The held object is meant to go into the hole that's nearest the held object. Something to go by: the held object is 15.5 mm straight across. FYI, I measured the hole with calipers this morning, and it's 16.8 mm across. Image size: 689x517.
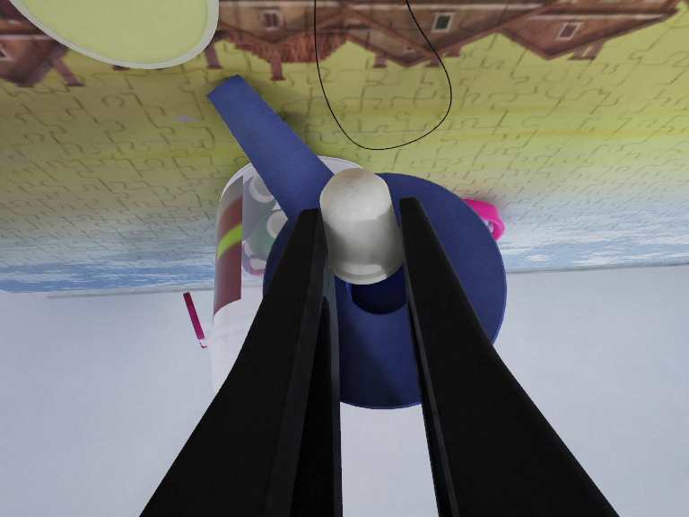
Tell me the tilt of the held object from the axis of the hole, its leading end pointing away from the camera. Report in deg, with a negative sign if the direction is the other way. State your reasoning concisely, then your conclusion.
If it were straight, the held object would be seen about 19° from end-on
It's seen about 39° from end-on
Its back end leans 39 - 19 = 20° farther from the camera, so its leading end points closer to the camera
Final answer: -20
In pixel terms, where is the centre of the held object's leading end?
(365, 251)
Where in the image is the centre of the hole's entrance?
(380, 280)
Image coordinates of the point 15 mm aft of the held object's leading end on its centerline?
(353, 195)
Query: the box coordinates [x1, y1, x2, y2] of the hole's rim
[345, 247, 415, 314]
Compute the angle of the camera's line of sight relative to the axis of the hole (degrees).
15°
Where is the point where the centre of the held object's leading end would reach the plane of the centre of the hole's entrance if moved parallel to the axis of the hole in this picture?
(373, 281)
